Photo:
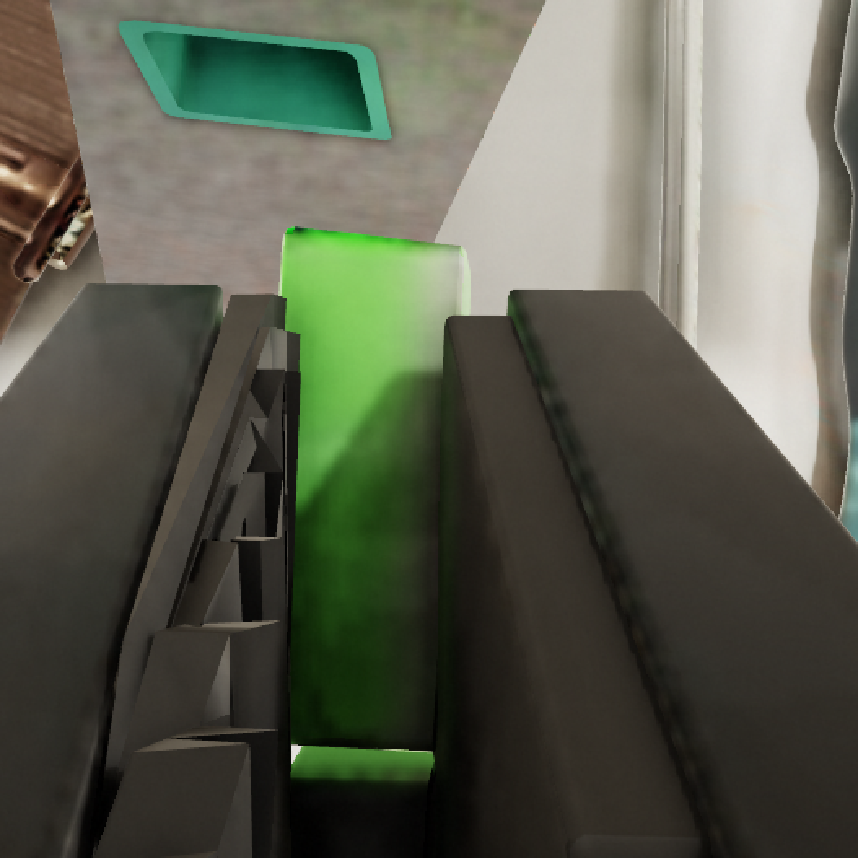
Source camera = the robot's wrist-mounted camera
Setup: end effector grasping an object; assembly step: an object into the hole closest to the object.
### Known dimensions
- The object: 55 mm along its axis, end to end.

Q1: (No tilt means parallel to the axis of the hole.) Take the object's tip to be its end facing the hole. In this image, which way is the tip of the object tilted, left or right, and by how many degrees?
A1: Left, 2 degrees
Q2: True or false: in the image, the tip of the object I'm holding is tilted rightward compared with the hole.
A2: False
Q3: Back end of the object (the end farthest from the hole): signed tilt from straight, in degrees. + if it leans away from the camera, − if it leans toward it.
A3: 4°
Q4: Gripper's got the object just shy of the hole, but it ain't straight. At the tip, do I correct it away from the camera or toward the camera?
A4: Away
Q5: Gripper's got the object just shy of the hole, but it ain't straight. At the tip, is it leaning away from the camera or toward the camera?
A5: Toward
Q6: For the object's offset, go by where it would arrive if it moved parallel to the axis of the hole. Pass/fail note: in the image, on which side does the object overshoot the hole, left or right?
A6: Right
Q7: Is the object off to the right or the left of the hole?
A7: It's off to the right.
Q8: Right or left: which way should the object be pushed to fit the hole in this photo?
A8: It should be pushed to the left.
